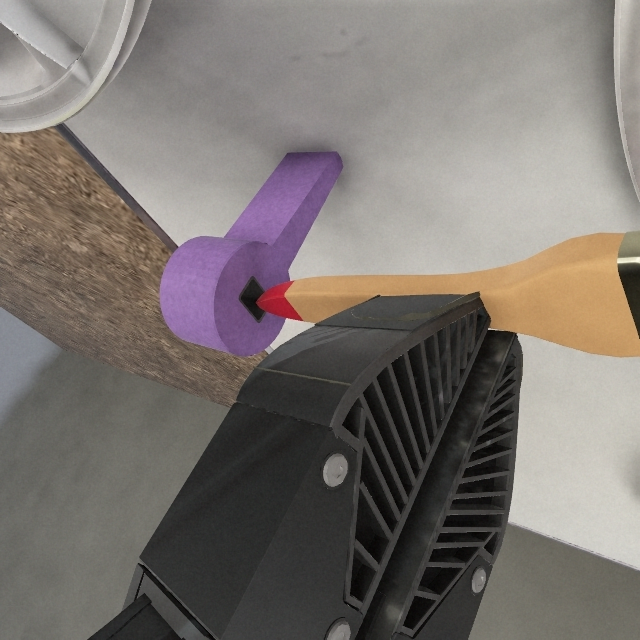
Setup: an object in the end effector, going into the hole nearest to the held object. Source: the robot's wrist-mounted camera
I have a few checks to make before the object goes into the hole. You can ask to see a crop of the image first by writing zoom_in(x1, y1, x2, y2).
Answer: zoom_in(230, 240, 370, 380)
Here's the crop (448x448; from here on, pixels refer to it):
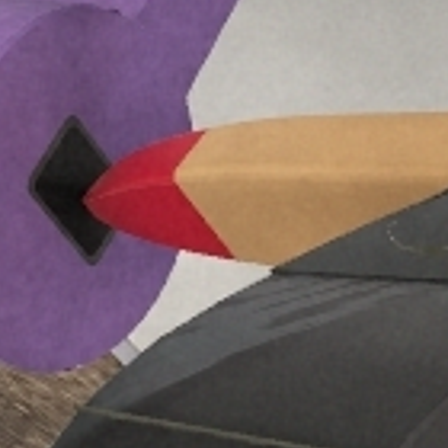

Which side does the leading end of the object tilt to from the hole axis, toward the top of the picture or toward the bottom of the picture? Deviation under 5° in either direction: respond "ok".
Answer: down

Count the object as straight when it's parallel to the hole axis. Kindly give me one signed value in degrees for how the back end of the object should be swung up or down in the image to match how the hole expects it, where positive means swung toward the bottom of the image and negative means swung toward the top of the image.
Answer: +6.4°

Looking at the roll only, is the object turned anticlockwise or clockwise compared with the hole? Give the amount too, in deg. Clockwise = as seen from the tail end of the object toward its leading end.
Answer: clockwise, 7.3°

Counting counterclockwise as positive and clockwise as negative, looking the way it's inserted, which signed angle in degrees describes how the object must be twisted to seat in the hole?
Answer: 7.3°

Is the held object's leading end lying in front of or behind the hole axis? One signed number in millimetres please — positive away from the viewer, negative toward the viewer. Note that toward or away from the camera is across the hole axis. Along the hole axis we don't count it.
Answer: -0.1

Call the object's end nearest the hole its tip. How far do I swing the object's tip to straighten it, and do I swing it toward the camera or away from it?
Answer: 16.0°, toward the camera

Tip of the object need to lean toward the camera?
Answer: Yes
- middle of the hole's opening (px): [82, 192]
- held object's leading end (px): [101, 196]
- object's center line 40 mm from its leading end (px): [385, 194]
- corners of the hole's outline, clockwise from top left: [73, 121], [129, 196], [91, 260], [31, 187]
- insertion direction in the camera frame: [-0.82, -0.17, 0.54]
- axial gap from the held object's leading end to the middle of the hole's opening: 2.5 mm
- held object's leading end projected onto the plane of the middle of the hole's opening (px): [82, 192]
